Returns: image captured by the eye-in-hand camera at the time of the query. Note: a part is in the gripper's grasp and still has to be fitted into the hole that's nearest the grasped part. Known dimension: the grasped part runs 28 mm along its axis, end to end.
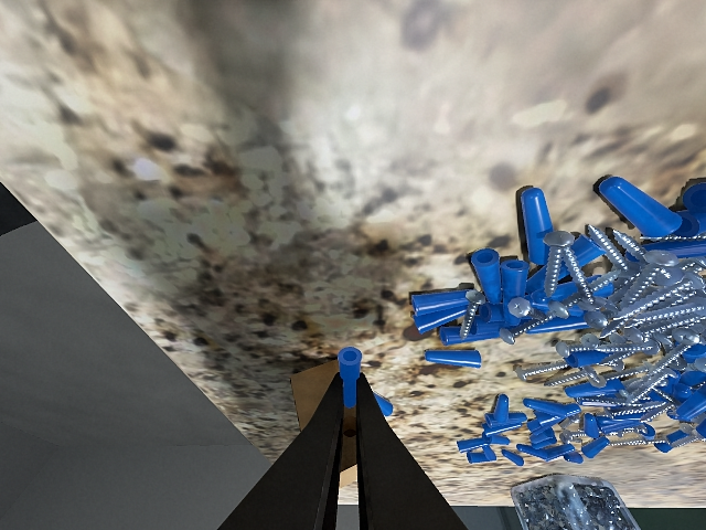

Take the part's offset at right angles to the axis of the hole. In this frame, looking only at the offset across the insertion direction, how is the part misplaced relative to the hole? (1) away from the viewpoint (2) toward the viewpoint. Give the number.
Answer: 1
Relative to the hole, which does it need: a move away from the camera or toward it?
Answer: toward
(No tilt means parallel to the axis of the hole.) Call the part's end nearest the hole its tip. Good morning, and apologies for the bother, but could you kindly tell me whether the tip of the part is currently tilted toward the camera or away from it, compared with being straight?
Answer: Toward
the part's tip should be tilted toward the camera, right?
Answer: no
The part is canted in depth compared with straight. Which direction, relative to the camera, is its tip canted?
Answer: Toward the camera
